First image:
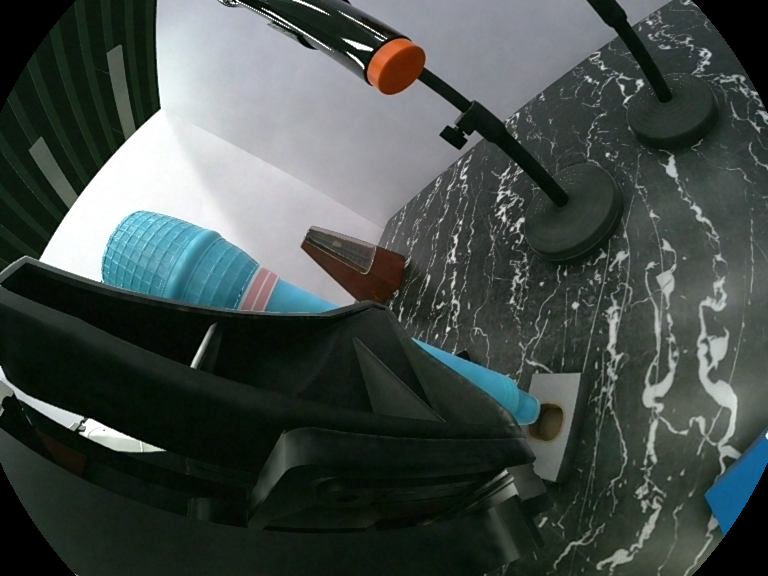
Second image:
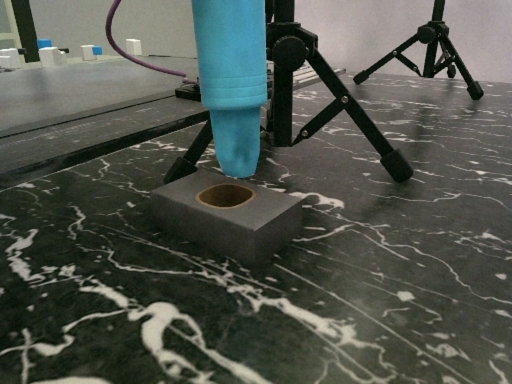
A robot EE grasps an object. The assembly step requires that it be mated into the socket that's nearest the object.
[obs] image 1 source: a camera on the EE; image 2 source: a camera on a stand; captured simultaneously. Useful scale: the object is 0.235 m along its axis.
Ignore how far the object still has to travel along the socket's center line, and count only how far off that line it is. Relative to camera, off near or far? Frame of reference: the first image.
Far
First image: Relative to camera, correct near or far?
Near
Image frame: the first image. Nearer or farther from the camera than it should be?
farther
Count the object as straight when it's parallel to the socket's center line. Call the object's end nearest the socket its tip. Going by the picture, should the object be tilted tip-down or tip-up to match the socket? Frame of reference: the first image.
tip-down
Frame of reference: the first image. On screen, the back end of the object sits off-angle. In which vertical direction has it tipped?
Down
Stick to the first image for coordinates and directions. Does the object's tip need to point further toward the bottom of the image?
Yes
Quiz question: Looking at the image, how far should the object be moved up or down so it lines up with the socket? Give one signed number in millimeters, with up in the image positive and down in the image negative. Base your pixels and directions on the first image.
-3.4 mm
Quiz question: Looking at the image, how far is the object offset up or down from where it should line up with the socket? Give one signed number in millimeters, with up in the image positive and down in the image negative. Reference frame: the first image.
+3.4 mm
